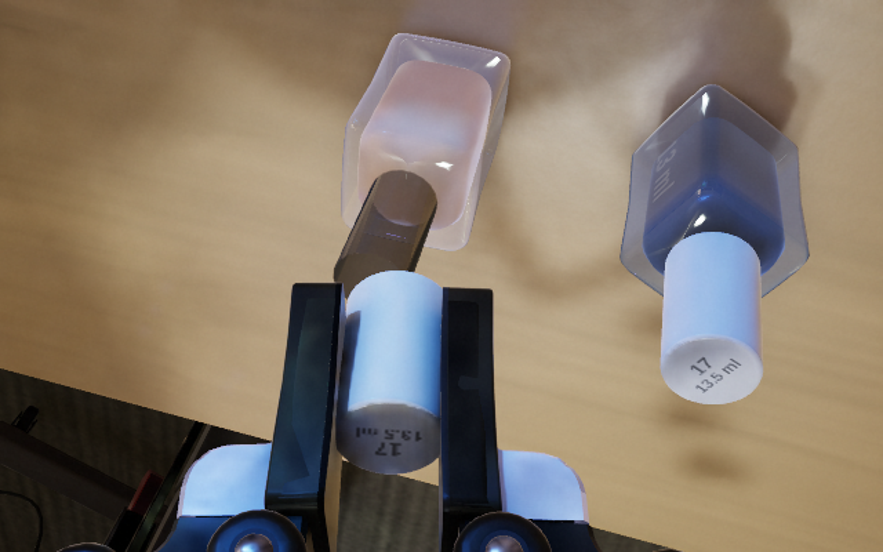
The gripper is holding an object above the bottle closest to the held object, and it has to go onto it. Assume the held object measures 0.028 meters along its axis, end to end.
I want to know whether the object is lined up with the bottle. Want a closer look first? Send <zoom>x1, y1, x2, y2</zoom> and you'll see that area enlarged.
<zoom>280, 180, 580, 480</zoom>
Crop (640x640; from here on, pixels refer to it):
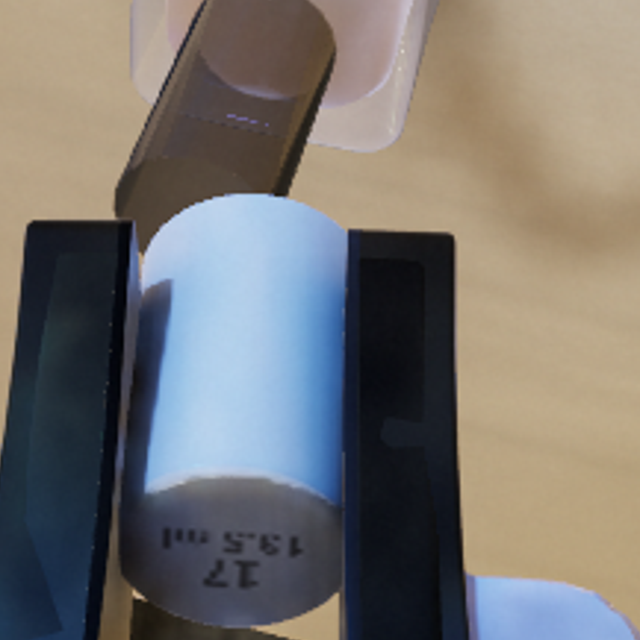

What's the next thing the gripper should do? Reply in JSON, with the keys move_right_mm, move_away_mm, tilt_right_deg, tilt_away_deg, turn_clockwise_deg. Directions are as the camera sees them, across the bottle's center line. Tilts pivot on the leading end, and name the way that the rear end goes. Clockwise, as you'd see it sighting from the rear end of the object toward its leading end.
{"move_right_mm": -6.3, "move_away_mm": 4.3, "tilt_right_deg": -10, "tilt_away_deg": 4, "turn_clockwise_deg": 0}

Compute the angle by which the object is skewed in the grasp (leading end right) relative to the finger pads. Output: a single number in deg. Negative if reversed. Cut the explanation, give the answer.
1.3
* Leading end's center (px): [255, 278]
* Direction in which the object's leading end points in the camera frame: [0.02, -0.65, 0.76]
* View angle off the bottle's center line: 43.6°
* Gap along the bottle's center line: 0.81 cm
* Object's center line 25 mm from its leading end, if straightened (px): [167, 521]
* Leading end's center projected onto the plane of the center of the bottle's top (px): [279, 211]
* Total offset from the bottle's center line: 0.76 cm
